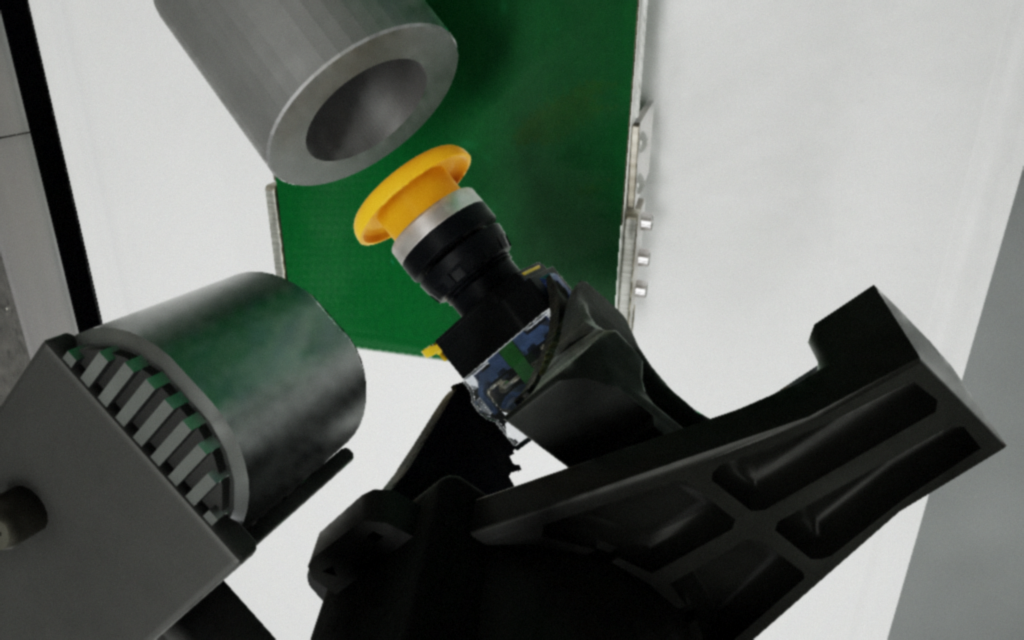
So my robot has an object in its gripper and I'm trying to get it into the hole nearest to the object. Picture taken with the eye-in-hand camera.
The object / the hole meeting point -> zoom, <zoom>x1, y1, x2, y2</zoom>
<zoom>220, 0, 750, 530</zoom>
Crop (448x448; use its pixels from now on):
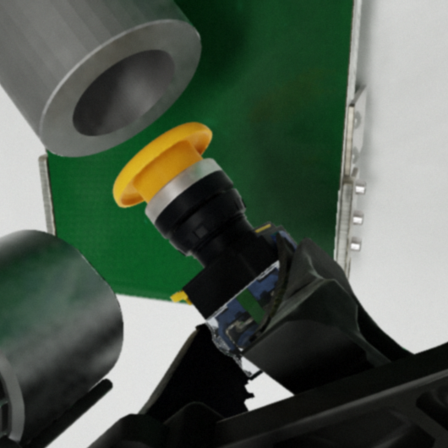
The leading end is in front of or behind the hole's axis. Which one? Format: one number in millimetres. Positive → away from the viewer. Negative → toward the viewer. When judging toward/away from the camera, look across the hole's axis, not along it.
3
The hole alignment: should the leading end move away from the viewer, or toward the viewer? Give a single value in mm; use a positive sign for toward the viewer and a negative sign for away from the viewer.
3
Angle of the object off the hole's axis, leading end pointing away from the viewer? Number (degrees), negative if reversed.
-4
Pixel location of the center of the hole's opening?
[125, 95]
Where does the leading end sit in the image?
[155, 156]
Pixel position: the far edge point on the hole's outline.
[140, 116]
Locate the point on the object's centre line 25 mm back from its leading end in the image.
[203, 216]
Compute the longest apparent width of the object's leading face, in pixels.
110 px
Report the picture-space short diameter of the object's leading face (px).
33 px
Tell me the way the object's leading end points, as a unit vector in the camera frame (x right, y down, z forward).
[-0.62, -0.78, 0.07]
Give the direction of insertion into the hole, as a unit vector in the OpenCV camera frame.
[-0.59, -0.79, 0.14]
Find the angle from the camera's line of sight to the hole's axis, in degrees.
63°
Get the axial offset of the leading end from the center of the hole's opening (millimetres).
21 mm
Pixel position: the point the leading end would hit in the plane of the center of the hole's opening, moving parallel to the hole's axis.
[117, 105]
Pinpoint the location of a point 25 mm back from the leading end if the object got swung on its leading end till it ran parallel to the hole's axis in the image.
[200, 216]
